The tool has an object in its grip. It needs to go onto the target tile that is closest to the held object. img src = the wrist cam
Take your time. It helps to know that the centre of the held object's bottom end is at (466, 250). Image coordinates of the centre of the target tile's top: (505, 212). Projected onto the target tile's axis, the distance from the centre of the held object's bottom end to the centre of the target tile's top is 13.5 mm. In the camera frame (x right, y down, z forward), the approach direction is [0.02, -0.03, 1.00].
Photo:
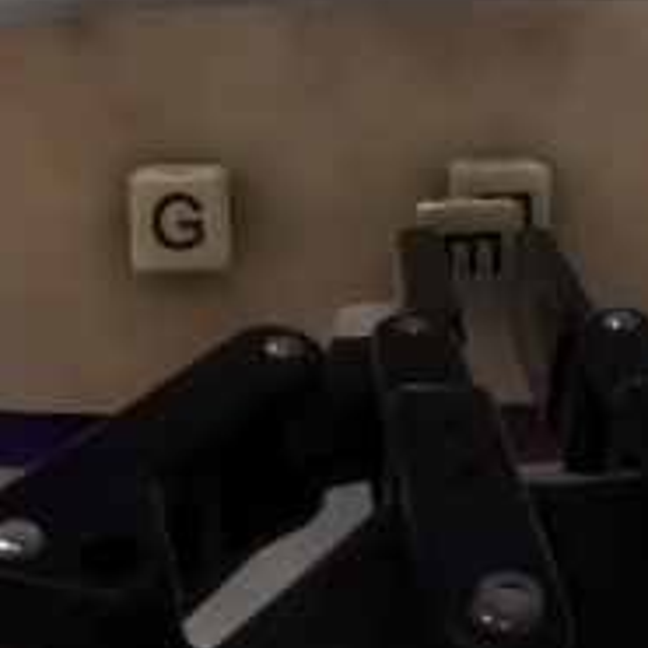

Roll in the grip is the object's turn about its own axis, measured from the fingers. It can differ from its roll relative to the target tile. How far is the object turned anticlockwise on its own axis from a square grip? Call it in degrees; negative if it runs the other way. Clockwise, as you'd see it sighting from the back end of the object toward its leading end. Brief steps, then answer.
Across its leading end, its midline runs from (415, 252) to (515, 247)
Square in the fingers, that would run from (415, 250) to (515, 249)
So it's rolled about 3° anticlockwise
Final answer: +3
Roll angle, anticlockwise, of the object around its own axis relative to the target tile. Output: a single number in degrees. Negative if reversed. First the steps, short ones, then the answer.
Across its leading end, its midline runs from (415, 252) to (515, 247)
Matched to the target tile, that would run from (415, 252) to (515, 248)
So it's rolled about 1° anticlockwise
Final answer: +1
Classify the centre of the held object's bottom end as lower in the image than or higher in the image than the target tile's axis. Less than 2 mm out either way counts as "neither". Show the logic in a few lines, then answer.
Leading end at (466, 250), target tile at (505, 212)
Gap along the axis ≈ 13.5 mm
Pushed straight on, it lands at (456, 240)
Its miss has a component of 27.5 px toward the bottom of the picture
Scale that way ≈ 4.84 px/mm
Offset = 27.5 / 4.84 = 5.7 mm
Final answer: lower
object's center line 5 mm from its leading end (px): (469, 254)
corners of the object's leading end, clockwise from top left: (414, 202), (514, 197), (515, 296), (417, 302)
